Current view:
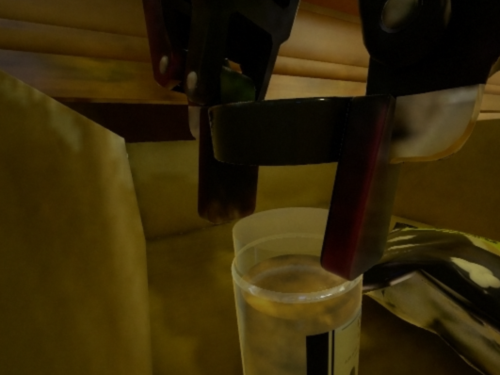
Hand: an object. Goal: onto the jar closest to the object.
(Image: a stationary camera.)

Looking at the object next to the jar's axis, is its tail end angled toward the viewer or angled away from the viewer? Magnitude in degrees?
Toward, 4°

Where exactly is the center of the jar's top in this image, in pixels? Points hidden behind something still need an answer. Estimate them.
(294, 223)

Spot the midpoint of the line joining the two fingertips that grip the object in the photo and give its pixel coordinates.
(278, 242)

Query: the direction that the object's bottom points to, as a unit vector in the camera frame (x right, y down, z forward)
[0.05, 0.93, 0.36]

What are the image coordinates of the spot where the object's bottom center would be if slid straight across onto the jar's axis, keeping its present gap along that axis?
(293, 151)

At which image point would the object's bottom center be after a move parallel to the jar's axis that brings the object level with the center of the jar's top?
(295, 223)
